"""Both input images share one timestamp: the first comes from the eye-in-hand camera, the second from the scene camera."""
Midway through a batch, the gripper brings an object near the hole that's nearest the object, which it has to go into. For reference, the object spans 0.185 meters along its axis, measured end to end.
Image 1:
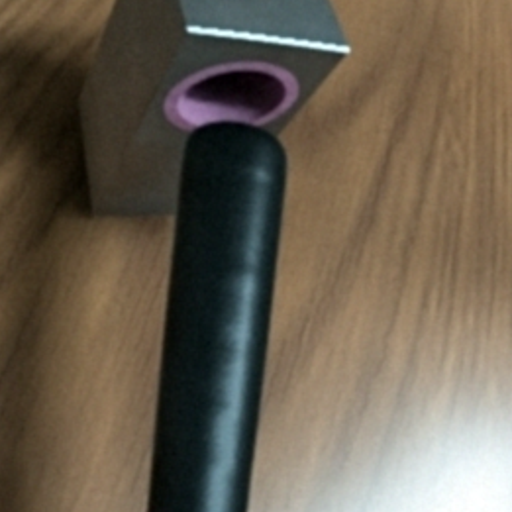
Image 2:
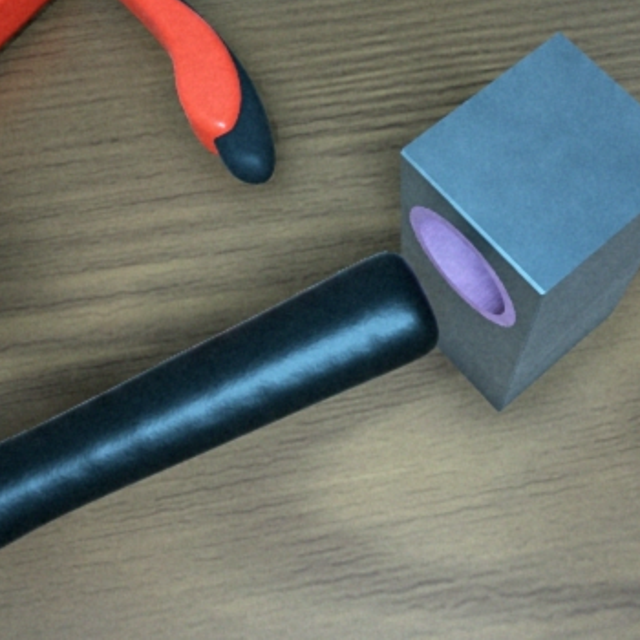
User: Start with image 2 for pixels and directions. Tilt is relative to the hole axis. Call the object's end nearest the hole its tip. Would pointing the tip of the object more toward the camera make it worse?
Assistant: Yes
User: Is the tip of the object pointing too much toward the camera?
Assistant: Yes
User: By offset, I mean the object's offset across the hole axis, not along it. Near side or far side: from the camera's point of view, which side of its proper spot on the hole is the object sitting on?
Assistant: Far side
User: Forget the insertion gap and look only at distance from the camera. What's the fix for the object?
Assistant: Move it toward the camera.
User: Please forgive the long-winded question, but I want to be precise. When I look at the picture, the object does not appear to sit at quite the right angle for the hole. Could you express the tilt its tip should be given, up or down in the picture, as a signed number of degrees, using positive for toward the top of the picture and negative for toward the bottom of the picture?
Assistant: +14°
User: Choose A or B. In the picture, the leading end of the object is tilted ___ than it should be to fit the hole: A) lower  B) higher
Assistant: A
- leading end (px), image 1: (238, 136)
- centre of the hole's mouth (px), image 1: (232, 100)
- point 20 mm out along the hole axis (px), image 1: (257, 193)
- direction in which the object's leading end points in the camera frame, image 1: [0.10, -0.89, 0.44]
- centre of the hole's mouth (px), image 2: (461, 267)
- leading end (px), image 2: (424, 293)
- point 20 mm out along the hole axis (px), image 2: (371, 340)
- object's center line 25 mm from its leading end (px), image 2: (289, 357)
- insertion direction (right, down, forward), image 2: [0.74, -0.61, 0.27]
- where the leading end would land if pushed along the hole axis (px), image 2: (458, 266)
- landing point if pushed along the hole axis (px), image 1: (228, 101)
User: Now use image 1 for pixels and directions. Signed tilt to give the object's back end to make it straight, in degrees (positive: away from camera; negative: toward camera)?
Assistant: +3°
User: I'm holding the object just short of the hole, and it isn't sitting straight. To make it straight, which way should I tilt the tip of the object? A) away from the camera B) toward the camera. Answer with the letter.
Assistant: B
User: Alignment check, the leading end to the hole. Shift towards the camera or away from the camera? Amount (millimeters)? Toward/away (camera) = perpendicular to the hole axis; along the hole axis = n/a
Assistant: 0.2 mm towards
